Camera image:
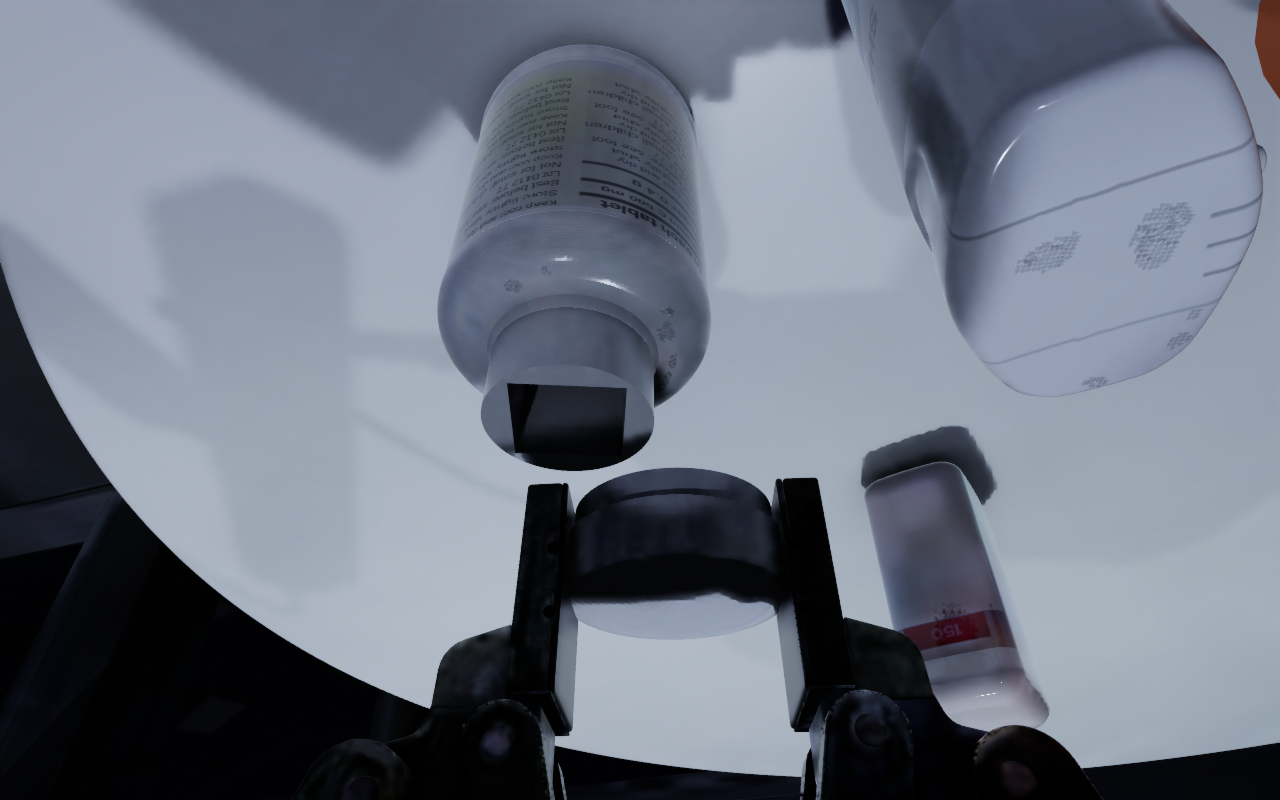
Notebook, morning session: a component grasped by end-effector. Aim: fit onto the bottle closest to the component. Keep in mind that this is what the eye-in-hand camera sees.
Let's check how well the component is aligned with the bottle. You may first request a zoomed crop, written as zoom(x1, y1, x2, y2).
zoom(370, 180, 930, 740)
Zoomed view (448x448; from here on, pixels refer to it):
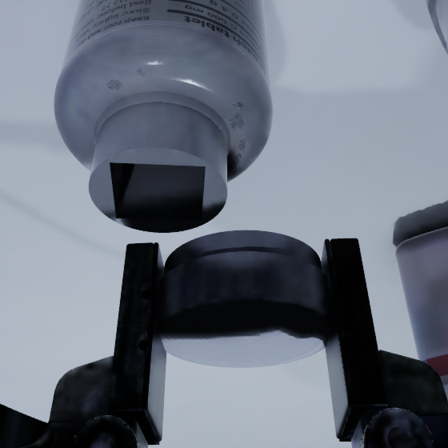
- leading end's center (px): x=242, y=270
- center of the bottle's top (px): x=158, y=193
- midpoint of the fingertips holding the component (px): x=241, y=259
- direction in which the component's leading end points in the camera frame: [-0.01, -0.81, 0.59]
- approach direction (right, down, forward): [0.00, -0.77, 0.64]
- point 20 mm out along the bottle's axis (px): x=152, y=268
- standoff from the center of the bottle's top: 13 mm
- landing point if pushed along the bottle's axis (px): x=241, y=223

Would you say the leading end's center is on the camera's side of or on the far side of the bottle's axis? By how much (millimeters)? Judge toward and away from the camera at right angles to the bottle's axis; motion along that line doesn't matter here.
far side, 11 mm

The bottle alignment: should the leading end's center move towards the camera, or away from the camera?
towards

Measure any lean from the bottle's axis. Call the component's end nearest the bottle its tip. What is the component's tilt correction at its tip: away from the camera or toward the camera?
The tip needs 3° away from the camera.

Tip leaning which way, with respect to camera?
Toward the camera.
